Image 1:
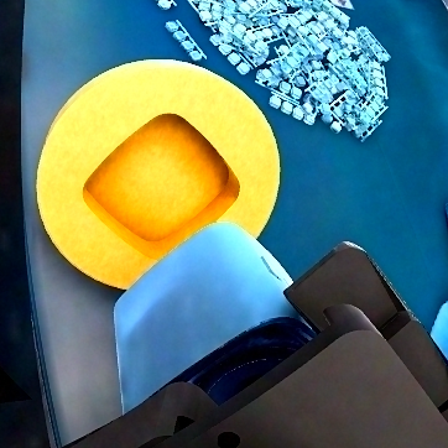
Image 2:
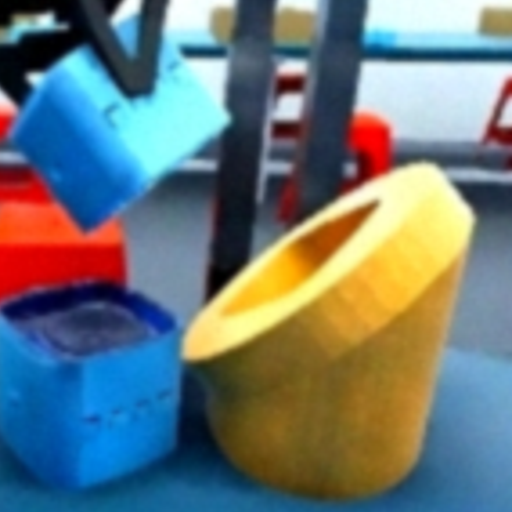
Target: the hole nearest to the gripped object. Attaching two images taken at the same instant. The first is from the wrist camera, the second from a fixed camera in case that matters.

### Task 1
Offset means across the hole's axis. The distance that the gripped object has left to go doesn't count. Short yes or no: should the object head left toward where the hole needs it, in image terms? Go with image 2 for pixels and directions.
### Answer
No

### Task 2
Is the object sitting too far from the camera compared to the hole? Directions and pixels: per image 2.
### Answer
No

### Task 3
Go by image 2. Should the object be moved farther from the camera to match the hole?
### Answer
Yes

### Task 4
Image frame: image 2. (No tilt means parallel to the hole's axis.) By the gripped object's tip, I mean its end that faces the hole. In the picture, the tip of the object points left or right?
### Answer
left

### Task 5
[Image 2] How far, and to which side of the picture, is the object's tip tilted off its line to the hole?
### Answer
2.0° to the left

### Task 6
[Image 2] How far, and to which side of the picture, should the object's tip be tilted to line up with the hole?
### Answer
2.0° to the right
